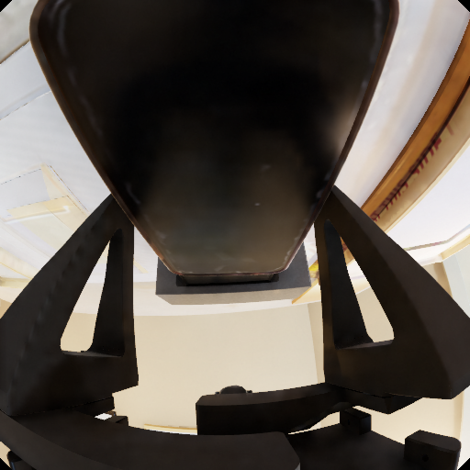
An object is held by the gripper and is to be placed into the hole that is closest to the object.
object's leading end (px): (228, 270)
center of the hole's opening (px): (227, 277)
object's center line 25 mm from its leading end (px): (227, 255)
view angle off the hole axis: 16 degrees
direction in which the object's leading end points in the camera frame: [0.01, 0.47, 0.88]
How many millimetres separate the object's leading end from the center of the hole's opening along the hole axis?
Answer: Hard to tell from this far: probably 15 to 33 mm. A closer look would settle it.
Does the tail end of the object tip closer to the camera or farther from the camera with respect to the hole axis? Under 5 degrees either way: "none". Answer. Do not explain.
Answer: none
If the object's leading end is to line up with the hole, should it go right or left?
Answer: left
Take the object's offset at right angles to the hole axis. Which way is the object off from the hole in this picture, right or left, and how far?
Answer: Right, 1.9 mm
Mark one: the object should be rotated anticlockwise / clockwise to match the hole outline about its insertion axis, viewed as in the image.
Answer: anticlockwise
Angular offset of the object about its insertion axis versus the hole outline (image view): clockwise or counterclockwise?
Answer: clockwise
